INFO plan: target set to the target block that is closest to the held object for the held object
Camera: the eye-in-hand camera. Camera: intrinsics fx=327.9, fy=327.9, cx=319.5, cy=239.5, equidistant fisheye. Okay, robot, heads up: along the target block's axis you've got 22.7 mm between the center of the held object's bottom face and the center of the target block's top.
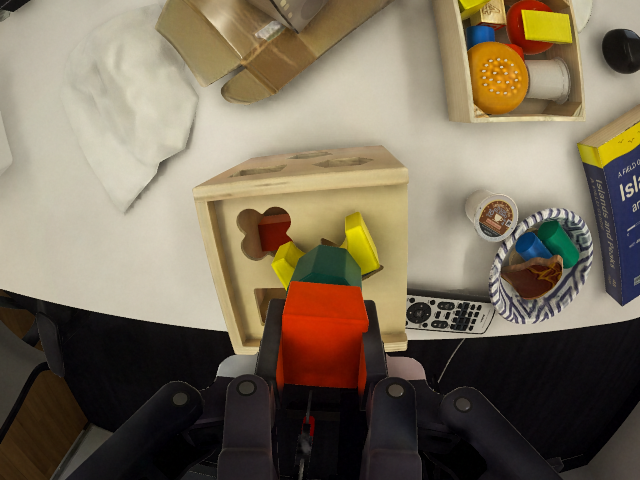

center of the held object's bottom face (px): (322, 315)
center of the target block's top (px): (322, 309)
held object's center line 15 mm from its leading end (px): (322, 334)
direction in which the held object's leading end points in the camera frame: [0.01, -0.27, 0.96]
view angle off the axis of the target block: 34°
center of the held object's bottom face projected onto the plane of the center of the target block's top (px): (326, 288)
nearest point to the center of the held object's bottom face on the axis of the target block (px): (318, 337)

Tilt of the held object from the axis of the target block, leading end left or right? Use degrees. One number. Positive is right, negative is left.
-3

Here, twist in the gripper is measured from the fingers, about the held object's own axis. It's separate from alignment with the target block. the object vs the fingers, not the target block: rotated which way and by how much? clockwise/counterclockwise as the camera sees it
clockwise, 4°

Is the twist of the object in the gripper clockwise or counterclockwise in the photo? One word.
clockwise

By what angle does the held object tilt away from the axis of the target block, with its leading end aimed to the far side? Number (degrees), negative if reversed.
6

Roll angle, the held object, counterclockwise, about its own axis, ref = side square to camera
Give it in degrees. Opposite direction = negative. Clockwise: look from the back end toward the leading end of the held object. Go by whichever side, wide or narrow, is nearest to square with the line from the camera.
-4

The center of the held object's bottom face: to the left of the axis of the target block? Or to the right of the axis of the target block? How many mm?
0.6 mm right

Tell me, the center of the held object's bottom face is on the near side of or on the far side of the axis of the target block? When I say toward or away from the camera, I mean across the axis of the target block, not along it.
near side

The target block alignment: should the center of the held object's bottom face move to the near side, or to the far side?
far side
